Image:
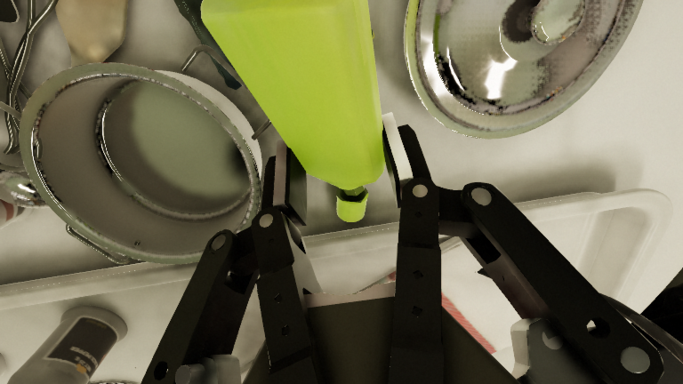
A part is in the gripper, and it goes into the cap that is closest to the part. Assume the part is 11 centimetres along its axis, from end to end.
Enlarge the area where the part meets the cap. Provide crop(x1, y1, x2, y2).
crop(290, 100, 430, 240)
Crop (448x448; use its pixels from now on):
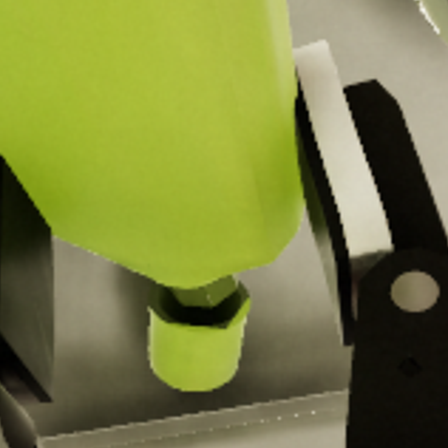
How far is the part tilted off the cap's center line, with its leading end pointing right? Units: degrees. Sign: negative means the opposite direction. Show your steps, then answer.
Leading end at [203, 273]
50 mm back along its center line: [140, 113]
If it were straight, that would be at [228, 13]
The difference has a component of 73.7 px left
At about 6.96 px/mm, that's 73.7 / 6.96 = 10.6 mm
Its back end leans asin(10.6 / 50) = 12° that way, so its leading end points right
So: 12
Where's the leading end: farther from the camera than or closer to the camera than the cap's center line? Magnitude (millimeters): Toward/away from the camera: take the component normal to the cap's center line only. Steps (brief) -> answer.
Leading end at [203, 273], cap at [199, 298]
Gap along the axis ≈ 6.0 mm
Pushed straight in, it lands at [201, 297]
Its miss has a component of 1.1 px farther from the camera
Scale that way ≈ 3.36 px/mm
Offset = 1.1 / 3.36 = 0.3 mm
So: farther, 0.3 mm
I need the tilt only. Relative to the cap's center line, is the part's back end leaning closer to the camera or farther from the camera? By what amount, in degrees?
closer, 26°
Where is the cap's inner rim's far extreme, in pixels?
[201, 272]
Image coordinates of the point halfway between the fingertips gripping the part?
[149, 112]
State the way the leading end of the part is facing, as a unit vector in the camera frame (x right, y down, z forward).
[0.21, 0.41, 0.89]
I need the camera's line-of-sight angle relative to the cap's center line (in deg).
50°
